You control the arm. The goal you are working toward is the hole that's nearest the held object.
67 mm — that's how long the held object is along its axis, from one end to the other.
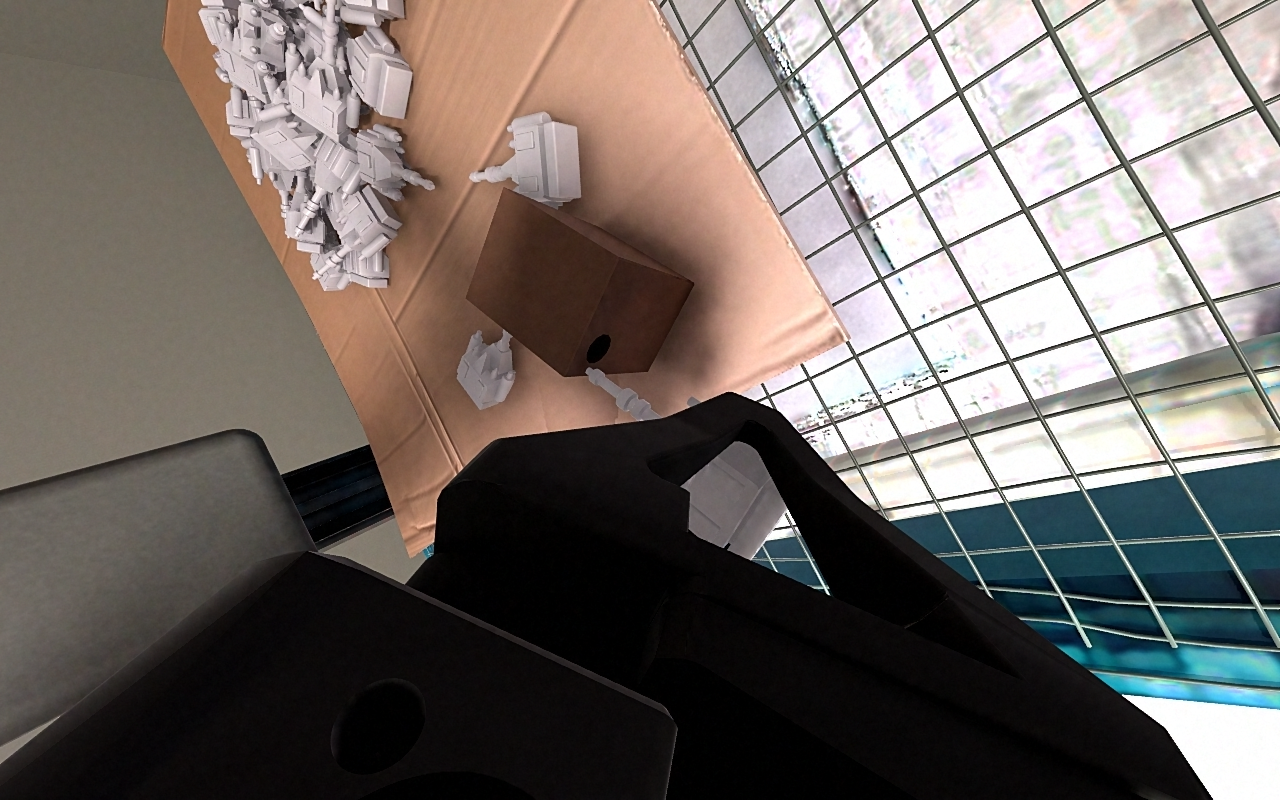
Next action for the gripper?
Shift the held object 0.0070 m toward the top of the picture. Then guide it straight in.
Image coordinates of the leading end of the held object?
[588, 370]
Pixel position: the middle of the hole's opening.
[598, 349]
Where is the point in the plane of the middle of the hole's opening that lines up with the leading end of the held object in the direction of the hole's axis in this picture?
[584, 367]
